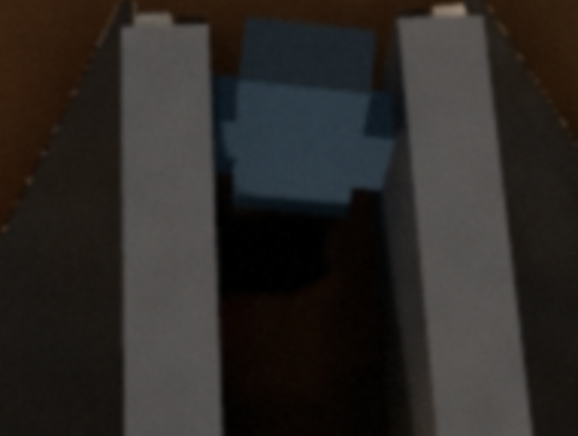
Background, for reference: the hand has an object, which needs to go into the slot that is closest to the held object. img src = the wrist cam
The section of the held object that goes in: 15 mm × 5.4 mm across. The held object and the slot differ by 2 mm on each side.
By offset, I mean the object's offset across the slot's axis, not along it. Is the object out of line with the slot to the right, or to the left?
right

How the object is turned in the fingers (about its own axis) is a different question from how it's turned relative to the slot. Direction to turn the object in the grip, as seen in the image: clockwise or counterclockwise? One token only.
counterclockwise

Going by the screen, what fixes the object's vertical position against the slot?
Bring it lower

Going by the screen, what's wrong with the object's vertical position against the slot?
It's high

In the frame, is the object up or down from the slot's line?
It's up from the line in the frame.

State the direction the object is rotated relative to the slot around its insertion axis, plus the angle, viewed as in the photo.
clockwise, 8°

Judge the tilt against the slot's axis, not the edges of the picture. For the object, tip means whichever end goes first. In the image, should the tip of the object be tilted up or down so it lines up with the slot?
up

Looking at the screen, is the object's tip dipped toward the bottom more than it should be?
Yes
